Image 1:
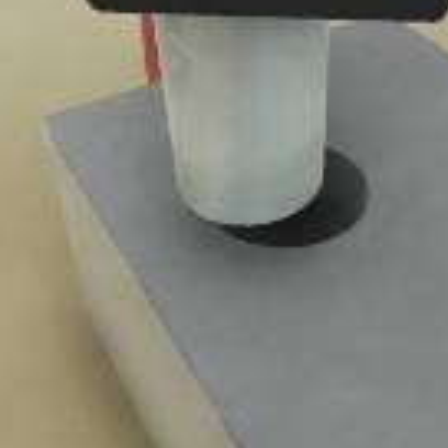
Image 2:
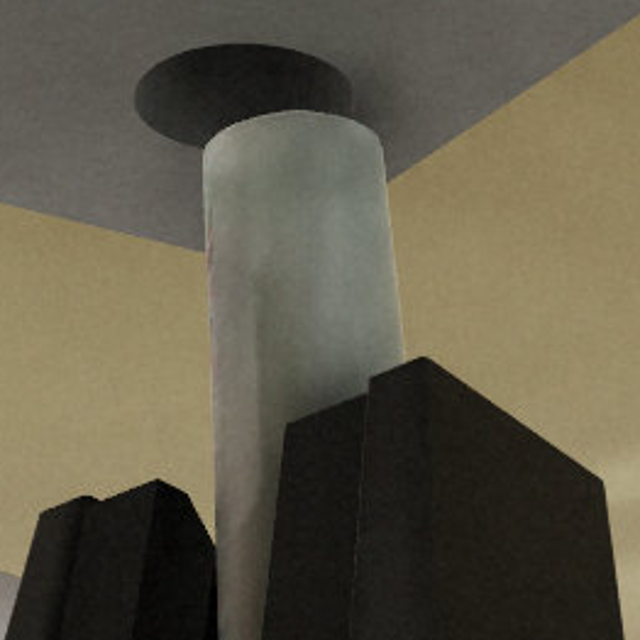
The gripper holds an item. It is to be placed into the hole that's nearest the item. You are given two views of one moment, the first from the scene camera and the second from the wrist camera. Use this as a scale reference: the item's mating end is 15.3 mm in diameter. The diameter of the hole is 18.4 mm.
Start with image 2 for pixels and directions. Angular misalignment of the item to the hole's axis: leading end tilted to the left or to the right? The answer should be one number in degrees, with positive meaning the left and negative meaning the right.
4

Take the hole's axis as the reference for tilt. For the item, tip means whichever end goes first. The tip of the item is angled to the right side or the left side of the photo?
It is angled to the left side.

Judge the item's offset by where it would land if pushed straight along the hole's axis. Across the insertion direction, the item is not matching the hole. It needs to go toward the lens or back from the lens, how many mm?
Toward the lens, 2 mm.

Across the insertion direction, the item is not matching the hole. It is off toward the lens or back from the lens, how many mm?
Back from the lens, 2 mm.

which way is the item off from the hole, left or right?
right

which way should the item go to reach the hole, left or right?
left
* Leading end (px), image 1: (250, 186)
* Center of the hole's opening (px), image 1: (283, 189)
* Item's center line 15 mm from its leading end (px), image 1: (242, 63)
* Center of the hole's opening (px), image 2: (245, 101)
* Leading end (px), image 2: (292, 139)
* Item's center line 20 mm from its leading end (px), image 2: (305, 364)
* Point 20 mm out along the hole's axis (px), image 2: (238, 325)
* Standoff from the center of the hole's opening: 3 mm
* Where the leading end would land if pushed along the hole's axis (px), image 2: (292, 112)
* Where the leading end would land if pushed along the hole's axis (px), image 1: (250, 204)

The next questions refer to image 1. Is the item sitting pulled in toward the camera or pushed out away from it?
Pulled in toward the camera, 3 mm.

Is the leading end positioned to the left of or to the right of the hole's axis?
Left

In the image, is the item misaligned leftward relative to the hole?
Yes
